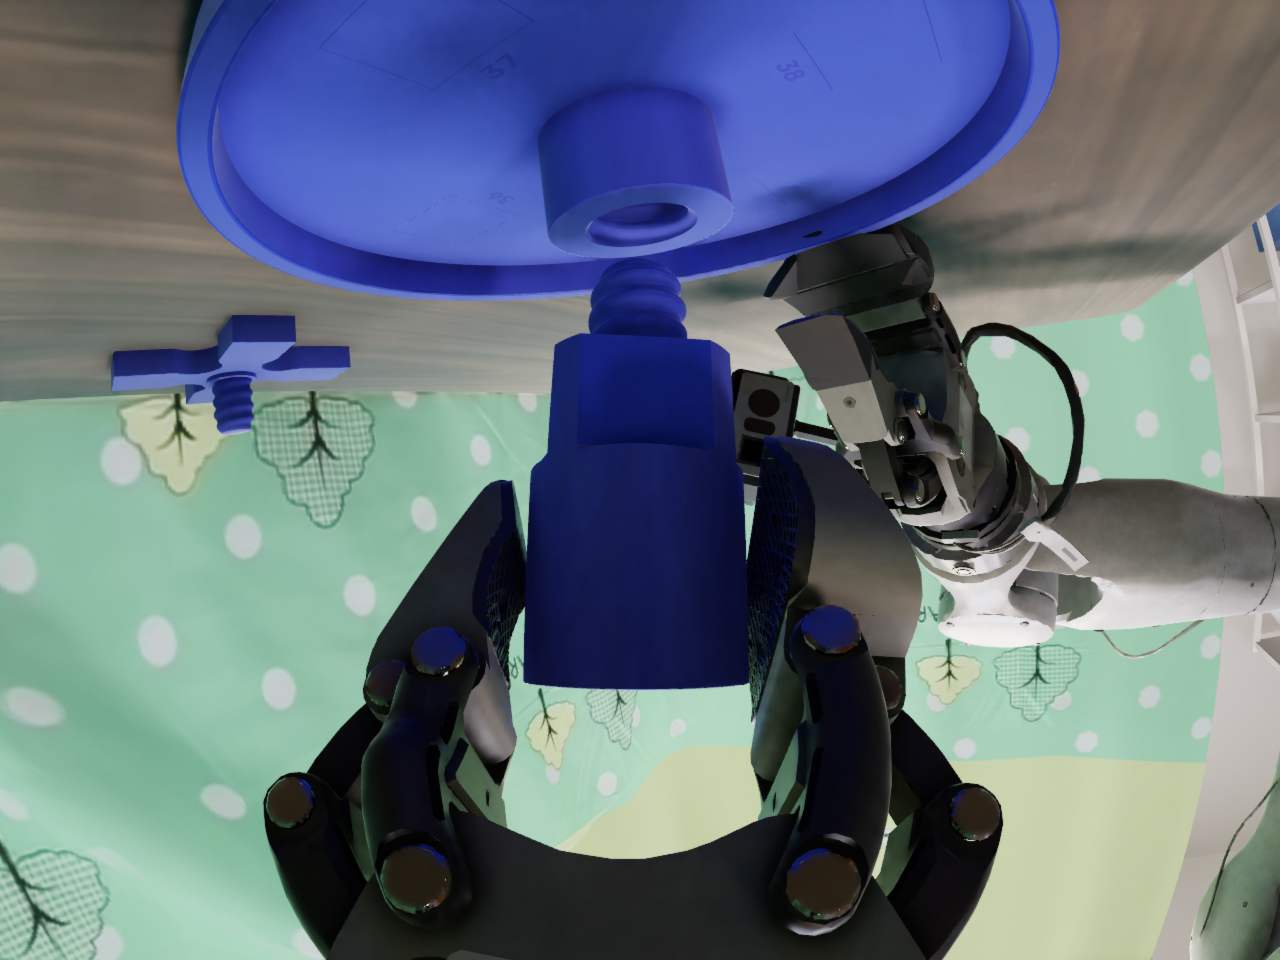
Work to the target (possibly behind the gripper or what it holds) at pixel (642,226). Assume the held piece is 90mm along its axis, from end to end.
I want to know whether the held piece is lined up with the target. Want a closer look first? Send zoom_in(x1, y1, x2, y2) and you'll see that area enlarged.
zoom_in(320, 30, 890, 600)
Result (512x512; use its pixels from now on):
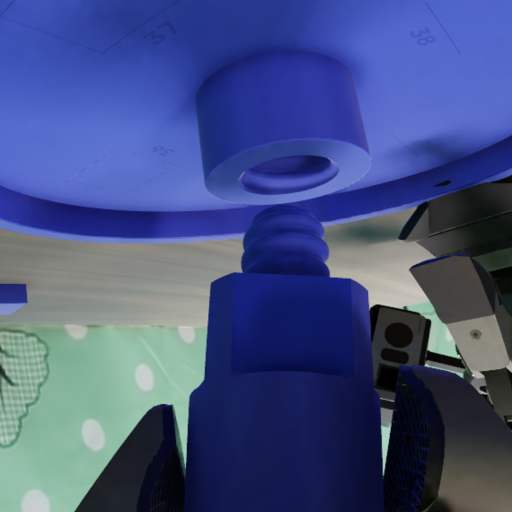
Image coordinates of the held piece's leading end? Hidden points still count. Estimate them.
[285, 222]
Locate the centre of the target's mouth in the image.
[289, 176]
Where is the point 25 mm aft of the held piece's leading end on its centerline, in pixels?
[284, 307]
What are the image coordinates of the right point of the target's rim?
[339, 170]
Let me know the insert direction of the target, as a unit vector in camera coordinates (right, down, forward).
[-0.14, -0.99, -0.02]
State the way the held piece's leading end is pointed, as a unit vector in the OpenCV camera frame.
[0.00, -0.96, 0.29]
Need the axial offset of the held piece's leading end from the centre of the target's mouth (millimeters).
11.4
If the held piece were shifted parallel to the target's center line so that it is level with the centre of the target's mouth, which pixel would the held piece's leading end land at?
[279, 183]
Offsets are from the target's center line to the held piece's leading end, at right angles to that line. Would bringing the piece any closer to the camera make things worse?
No
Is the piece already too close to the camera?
No
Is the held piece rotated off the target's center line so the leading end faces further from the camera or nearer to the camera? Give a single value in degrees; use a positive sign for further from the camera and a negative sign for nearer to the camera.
18
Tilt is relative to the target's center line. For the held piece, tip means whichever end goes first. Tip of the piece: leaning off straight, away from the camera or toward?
Away
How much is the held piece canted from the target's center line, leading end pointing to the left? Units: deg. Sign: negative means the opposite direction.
-7
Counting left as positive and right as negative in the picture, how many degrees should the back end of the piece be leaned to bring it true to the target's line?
-7°
